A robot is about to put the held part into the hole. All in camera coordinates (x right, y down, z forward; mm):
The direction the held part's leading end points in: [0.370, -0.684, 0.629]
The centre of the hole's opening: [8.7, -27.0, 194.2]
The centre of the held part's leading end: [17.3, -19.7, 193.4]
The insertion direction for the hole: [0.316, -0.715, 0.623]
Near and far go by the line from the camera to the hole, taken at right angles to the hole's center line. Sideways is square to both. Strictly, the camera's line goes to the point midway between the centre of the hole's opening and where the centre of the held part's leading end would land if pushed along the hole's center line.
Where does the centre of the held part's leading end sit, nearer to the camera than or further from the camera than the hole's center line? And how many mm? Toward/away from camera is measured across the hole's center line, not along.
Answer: 1.6 mm further
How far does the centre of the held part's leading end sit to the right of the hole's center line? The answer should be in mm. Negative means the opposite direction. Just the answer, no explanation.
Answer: 10.8
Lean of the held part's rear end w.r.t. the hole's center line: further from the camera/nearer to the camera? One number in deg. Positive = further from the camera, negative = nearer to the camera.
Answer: -0.5
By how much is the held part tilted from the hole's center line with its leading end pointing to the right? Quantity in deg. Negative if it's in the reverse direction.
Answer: 3.6
